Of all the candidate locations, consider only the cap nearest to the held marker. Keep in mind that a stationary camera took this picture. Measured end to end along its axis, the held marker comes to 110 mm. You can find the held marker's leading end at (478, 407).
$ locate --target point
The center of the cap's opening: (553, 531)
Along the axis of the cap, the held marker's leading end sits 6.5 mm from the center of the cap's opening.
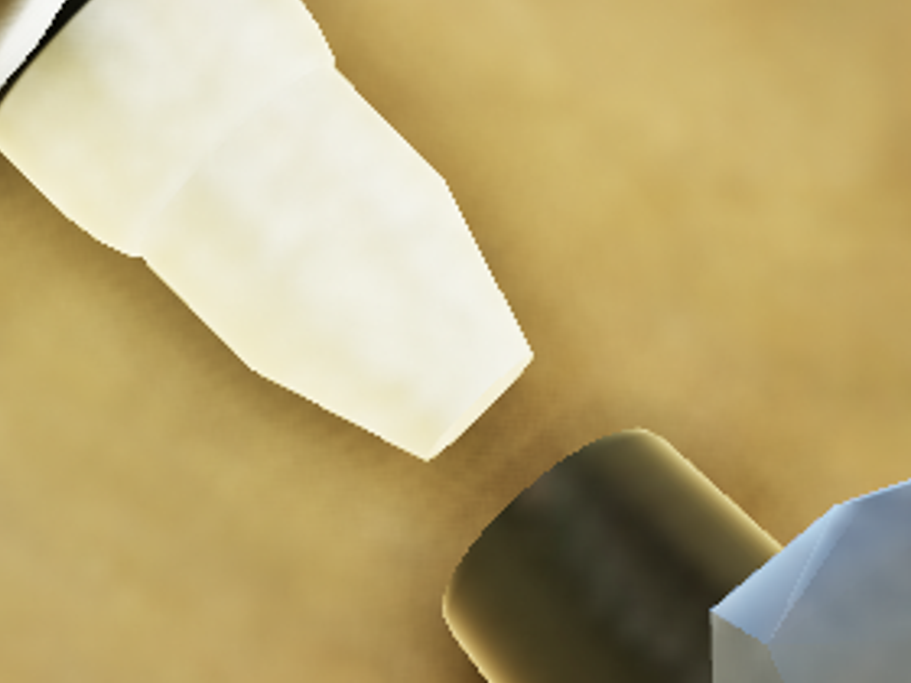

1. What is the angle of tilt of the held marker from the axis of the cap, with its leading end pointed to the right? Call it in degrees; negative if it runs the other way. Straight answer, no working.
2
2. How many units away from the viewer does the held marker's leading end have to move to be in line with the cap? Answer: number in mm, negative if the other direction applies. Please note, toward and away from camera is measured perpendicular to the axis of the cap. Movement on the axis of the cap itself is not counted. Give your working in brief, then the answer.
Leading end at (478, 407), cap at (553, 531)
Gap along the axis ≈ 6.5 mm
Pushed straight in, it lands at (556, 493)
Its miss has a component of 26.0 px toward the viewer
Scale that way ≈ 5.96 px/mm
Offset = 26.0 / 5.96 = 4.4 mm
Answer: 4.4
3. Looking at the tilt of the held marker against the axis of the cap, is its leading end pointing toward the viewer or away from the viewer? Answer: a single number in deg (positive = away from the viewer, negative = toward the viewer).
15
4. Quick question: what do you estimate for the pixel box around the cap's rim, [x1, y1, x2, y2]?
[447, 433, 657, 626]
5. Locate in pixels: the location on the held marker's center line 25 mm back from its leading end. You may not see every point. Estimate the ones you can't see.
(152, 75)
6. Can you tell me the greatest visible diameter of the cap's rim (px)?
272 px
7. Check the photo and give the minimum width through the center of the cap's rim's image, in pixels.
86 px
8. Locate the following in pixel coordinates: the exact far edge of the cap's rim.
(581, 562)
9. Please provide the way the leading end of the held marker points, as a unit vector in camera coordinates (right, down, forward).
[0.70, 0.71, -0.04]
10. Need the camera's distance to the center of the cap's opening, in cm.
30.2 cm
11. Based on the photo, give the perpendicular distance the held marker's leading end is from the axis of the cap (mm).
4.6 mm
